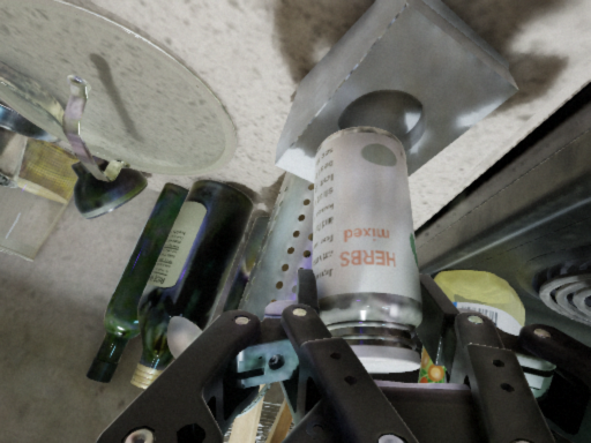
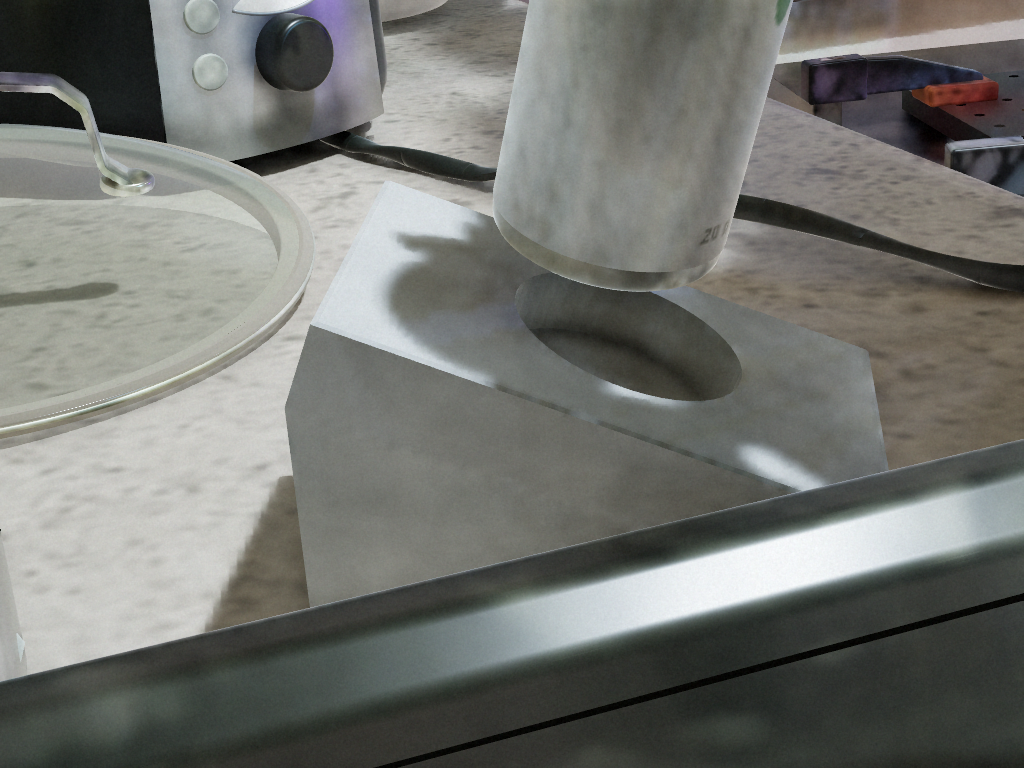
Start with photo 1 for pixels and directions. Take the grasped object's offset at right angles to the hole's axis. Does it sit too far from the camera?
Yes.

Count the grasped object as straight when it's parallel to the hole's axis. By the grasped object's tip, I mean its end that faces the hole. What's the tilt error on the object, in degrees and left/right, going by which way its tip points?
2.3° right

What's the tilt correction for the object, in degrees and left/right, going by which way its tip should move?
2.3° left

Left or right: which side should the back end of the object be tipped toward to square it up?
Right

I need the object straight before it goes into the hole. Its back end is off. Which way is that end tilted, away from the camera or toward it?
Away from the camera.

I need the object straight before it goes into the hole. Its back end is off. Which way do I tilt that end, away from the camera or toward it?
Toward the camera.

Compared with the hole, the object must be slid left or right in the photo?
Right

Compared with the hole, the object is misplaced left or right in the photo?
Left
